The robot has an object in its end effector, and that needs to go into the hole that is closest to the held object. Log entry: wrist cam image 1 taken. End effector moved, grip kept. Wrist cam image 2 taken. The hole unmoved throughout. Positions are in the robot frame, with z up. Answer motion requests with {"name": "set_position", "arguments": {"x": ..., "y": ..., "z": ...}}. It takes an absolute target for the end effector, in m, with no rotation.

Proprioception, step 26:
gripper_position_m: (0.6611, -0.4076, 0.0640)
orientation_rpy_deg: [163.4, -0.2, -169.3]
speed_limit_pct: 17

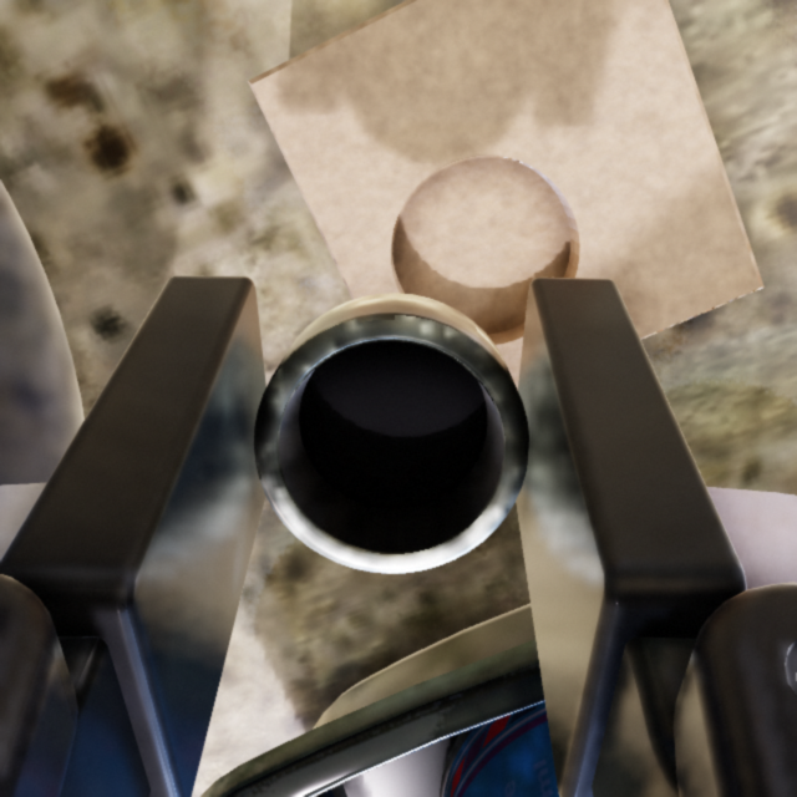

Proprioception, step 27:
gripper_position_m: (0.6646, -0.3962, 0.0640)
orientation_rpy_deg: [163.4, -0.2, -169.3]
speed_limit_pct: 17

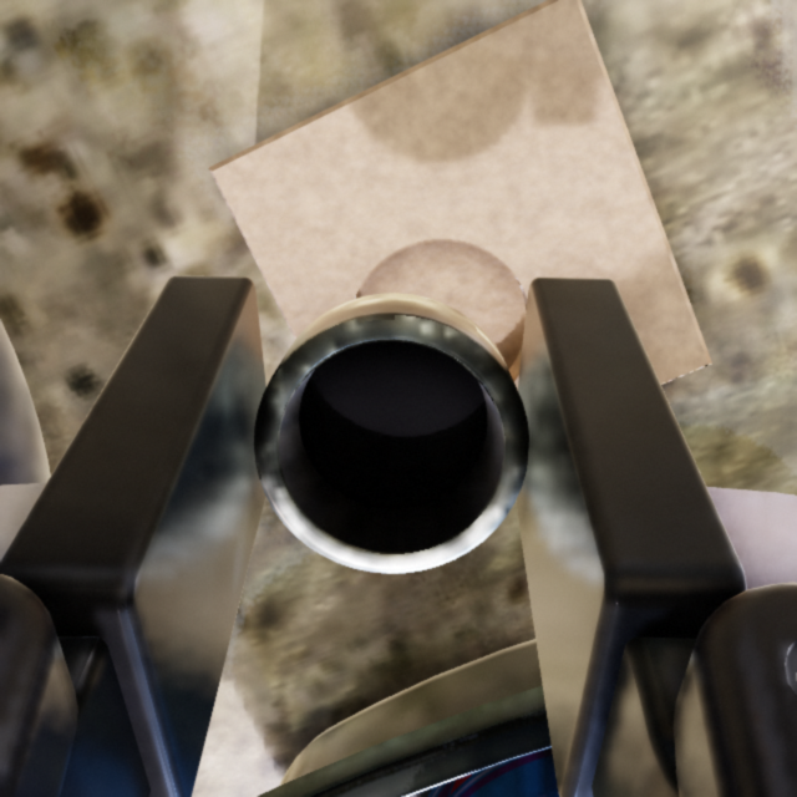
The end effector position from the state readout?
(0.6646, -0.3962, 0.0640)

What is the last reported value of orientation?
[163.4, -0.2, -169.3]

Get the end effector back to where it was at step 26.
{"name": "set_position", "arguments": {"x": 0.6611, "y": -0.4076, "z": 0.0640}}
